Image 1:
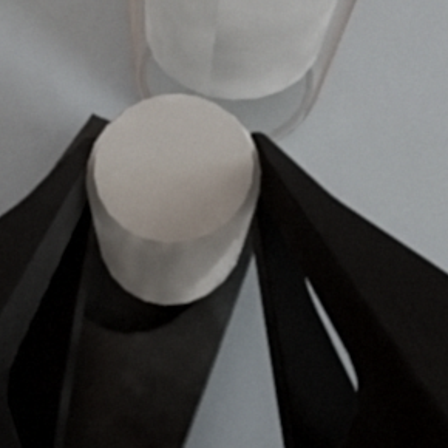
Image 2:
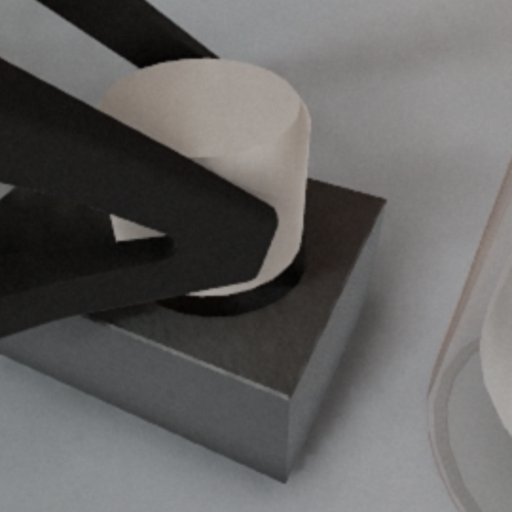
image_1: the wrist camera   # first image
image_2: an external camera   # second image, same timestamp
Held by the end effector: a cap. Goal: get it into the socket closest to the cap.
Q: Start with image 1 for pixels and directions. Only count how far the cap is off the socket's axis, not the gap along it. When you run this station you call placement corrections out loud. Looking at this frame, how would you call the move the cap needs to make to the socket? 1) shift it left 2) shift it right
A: 1
